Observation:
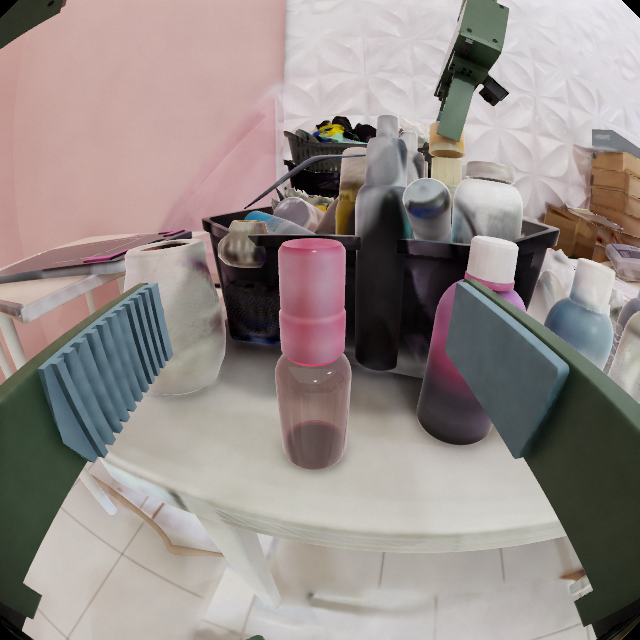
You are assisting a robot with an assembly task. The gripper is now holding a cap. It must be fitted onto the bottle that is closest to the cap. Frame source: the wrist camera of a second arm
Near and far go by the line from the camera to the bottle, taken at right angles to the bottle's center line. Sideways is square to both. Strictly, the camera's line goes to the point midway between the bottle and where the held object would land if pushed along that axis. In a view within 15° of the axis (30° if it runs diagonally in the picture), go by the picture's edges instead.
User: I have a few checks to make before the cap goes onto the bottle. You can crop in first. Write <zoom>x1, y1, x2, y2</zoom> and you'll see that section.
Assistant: <zoom>390, 120, 490, 220</zoom>
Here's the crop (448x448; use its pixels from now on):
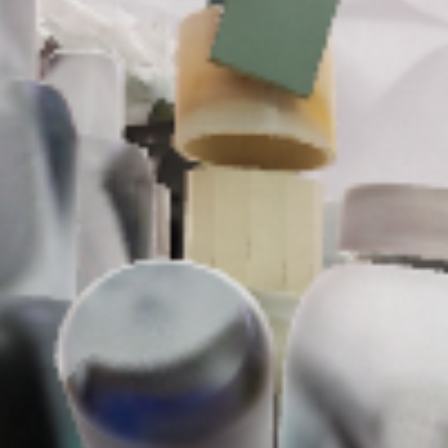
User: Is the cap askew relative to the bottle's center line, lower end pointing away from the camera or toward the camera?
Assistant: Toward
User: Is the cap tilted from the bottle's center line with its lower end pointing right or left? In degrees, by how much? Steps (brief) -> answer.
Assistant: Lower end at (255, 153)
10 mm back along its center line: (255, 114)
If it were straight, that would be at (256, 113)
The difference has a component of 0.9 px left
At about 4.15 px/mm, that's 0.9 / 4.15 = 0.2 mm
Its rear end leans asin(0.2 / 10) = 1° that way, so its lower end points right
So: Right, 1°
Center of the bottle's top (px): (255, 177)
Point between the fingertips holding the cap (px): (237, 102)
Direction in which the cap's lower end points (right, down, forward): [-0.03, 0.95, 0.30]
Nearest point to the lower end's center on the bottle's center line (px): (256, 156)
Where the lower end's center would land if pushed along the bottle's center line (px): (255, 174)
